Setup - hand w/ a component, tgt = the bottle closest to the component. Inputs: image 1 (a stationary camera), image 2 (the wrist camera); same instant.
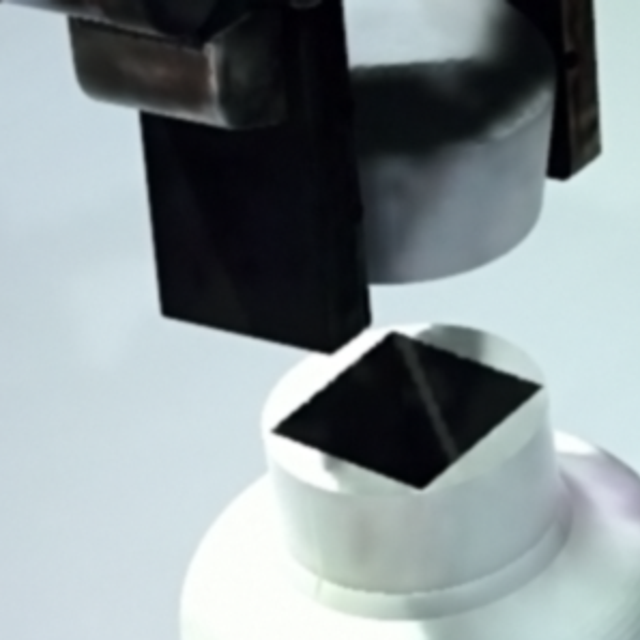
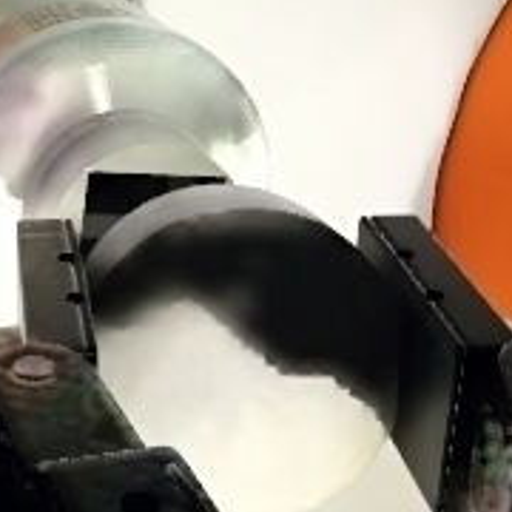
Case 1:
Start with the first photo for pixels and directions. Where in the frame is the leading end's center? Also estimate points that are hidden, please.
(353, 181)

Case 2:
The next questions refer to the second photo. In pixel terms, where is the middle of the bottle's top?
(148, 242)

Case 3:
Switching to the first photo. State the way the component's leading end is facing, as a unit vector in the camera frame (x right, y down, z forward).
[-0.09, 0.80, 0.59]

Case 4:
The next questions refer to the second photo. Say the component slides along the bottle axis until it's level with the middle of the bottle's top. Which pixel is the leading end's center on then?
(154, 251)

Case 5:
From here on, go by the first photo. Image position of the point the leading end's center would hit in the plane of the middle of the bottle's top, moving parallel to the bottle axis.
(388, 409)

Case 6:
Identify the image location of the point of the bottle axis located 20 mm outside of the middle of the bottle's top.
(381, 252)

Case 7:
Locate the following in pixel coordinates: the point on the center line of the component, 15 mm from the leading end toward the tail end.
(364, 54)

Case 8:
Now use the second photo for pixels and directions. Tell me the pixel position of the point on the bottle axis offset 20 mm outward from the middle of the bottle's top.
(189, 295)

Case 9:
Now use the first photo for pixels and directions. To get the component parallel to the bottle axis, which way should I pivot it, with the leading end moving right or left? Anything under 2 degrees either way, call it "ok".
Right

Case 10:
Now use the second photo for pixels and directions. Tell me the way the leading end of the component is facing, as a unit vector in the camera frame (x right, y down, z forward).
[0.02, -0.16, 0.99]

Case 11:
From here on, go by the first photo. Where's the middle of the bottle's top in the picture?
(404, 408)

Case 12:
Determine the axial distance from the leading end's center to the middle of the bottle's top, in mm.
29.0 mm

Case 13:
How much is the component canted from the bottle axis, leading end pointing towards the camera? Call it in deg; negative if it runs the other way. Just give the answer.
+1

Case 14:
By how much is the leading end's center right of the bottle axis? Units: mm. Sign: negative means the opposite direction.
-1.7

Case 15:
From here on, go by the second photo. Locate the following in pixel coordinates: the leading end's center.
(216, 333)

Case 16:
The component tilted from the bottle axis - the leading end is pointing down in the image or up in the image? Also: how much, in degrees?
Down, 9 degrees

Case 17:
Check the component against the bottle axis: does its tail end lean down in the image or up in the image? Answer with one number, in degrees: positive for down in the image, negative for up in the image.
-9

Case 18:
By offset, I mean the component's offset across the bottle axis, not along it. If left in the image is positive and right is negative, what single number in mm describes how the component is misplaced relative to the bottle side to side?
-1.0 mm
